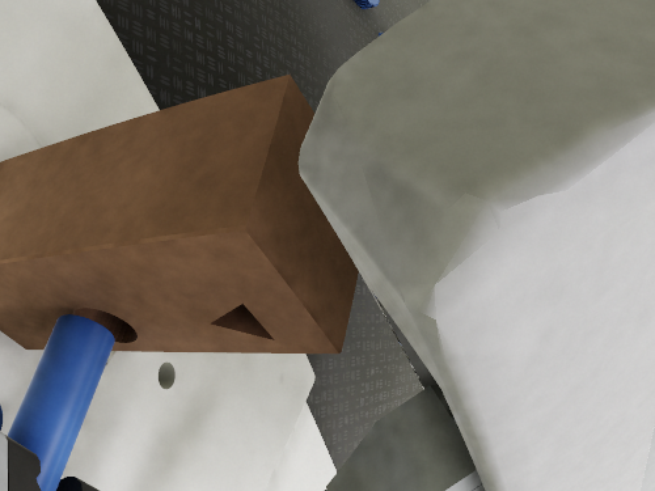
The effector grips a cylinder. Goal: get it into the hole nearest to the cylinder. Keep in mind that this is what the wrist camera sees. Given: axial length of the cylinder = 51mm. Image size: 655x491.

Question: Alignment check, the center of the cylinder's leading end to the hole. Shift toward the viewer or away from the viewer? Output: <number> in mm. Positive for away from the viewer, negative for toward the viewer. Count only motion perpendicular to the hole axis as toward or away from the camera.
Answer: -1.2

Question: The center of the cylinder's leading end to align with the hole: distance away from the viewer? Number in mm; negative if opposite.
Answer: -1.2

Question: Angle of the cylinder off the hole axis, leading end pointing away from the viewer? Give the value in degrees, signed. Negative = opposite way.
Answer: +1

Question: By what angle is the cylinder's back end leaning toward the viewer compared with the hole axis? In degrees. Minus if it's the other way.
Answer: +1

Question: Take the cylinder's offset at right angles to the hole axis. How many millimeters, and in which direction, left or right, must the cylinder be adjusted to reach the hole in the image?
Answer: 3.7 mm, right

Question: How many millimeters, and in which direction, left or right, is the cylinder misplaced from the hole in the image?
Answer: 3.7 mm, left

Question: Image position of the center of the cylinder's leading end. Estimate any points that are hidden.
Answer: (86, 328)

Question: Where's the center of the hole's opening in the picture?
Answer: (104, 326)

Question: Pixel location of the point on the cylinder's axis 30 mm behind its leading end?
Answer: (38, 445)

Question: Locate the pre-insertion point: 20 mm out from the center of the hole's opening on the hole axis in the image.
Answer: (73, 402)

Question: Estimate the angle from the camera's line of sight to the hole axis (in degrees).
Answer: 68°

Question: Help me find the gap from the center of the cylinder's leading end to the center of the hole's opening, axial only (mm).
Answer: 1.8 mm

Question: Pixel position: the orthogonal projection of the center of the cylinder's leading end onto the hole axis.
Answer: (102, 332)

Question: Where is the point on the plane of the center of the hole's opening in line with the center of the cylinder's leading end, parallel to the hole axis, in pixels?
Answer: (89, 321)

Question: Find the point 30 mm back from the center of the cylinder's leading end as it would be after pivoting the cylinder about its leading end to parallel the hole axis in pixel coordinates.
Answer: (37, 445)
